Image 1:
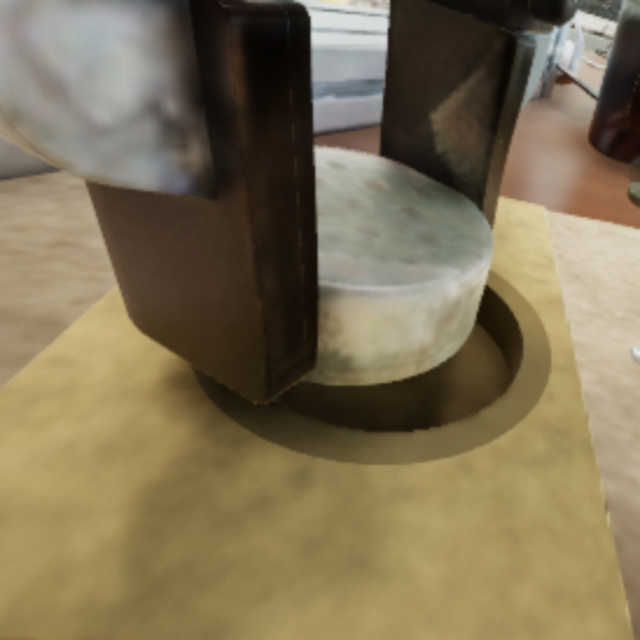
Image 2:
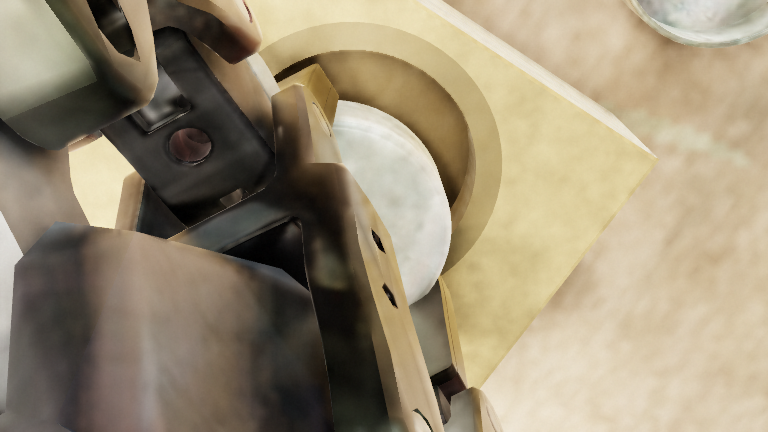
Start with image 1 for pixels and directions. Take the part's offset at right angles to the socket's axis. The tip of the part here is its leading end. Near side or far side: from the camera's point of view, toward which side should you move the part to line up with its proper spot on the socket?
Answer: Near side
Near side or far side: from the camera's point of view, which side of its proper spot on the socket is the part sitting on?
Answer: Far side
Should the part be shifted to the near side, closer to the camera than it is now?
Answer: Yes
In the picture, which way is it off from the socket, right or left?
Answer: left
